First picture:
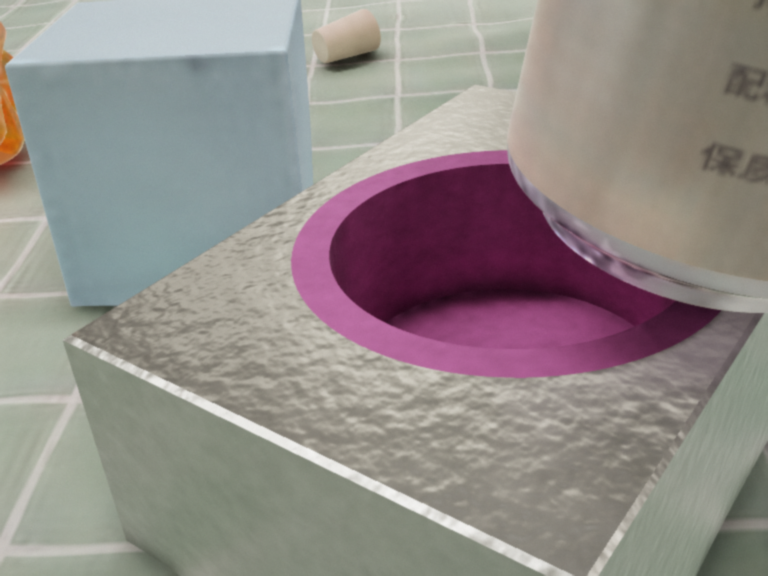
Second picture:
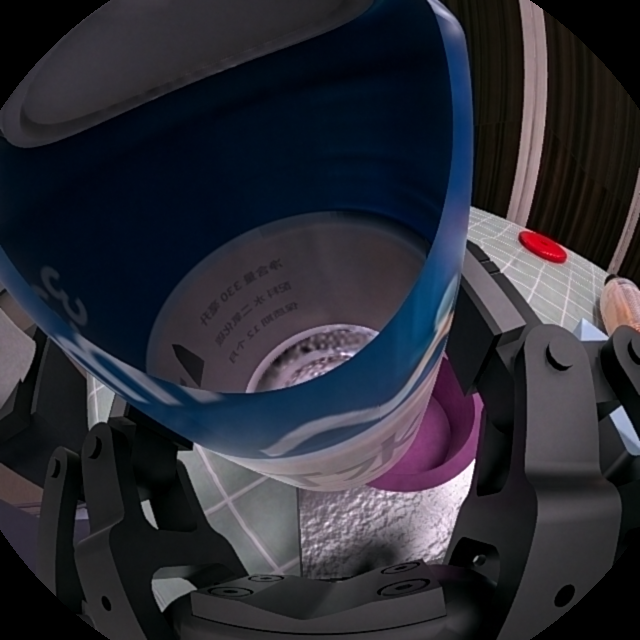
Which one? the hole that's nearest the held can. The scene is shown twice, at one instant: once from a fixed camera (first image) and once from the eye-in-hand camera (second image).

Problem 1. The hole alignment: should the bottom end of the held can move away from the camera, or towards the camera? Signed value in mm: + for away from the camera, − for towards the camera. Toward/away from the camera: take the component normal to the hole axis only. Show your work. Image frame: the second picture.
The second picture: leading end at (333, 408), hole at (403, 398)
The first picture: leading end at (683, 228), hole at (508, 241)
Let g be the gap along the axis, d the offset away from the second picture's camera, and s the offset to the right in the second picture
s ≈ -26.8 mm
In the second picture it looks -12.6 mm out along the axis: 0.55 g + 0.82 d + 0.17 s = -12.6
In the first picture it looks 2.2 mm out along the axis: 0.87 g - 0.33 d + 0.38 s = 2.2
Solving: g = 8.4 mm, d = -15.4 mm
Answer: 15.4
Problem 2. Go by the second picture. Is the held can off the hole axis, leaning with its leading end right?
yes
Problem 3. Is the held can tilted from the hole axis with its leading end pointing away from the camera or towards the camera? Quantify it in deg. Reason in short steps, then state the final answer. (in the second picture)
Leading end at (333, 408)
50 mm back along its center line: (294, 323)
If it were straight, that would be at (330, 303)
The difference has a component of 22.8 px towards the camera
At about 3.02 px/mm, that's 22.8 / 3.02 = 7.5 mm
Its upper end leans asin(7.5 / 50) = 9° that way, so its leading end points away from the camera
Answer: away, 9°
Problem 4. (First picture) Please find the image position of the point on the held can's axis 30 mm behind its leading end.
(746, 57)
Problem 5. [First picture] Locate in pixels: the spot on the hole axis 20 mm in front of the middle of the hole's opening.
(509, 142)
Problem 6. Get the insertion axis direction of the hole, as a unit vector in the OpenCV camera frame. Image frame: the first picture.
[0.07, 0.84, 0.54]
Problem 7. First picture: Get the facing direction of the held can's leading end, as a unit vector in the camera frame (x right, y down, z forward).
[-0.13, 0.82, 0.55]
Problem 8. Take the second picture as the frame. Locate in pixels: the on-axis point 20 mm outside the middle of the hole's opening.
(413, 370)
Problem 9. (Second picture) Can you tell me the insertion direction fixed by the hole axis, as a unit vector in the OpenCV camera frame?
[0.05, 0.75, 0.66]
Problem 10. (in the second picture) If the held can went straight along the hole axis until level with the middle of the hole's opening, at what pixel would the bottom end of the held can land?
(333, 418)
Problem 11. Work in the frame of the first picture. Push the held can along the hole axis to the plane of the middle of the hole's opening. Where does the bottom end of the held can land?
(678, 270)
